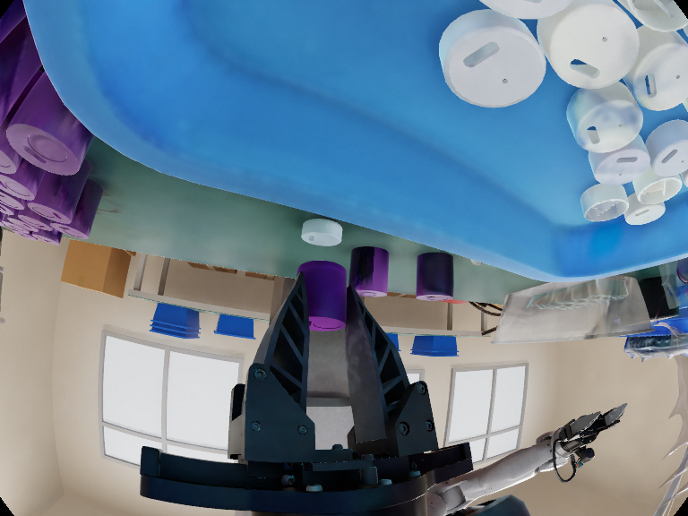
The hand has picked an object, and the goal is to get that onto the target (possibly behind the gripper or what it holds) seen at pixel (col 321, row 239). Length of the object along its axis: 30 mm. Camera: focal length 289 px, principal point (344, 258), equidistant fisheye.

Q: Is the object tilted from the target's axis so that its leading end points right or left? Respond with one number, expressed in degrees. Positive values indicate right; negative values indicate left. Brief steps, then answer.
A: Leading end at (322, 271)
30 mm back along its center line: (319, 324)
If it were straight, that would be at (316, 326)
The difference has a component of 2.2 px right
At about 1.92 px/mm, that's 2.2 / 1.92 = 1.1 mm
Its rear end leans asin(1.1 / 30) = 2° that way, so its leading end points left
=> -2

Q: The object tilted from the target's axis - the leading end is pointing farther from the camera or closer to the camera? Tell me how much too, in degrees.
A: farther, 13 degrees

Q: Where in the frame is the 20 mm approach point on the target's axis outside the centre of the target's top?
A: (317, 274)

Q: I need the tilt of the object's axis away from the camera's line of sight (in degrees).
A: 64 degrees

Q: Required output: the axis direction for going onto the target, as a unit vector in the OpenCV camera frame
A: [0.08, -0.96, 0.27]

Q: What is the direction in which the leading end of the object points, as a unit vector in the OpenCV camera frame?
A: [0.02, -0.88, 0.48]

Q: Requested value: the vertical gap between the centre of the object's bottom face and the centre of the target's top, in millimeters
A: 18.4 mm

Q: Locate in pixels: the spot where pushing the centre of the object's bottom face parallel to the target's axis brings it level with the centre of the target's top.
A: (325, 240)
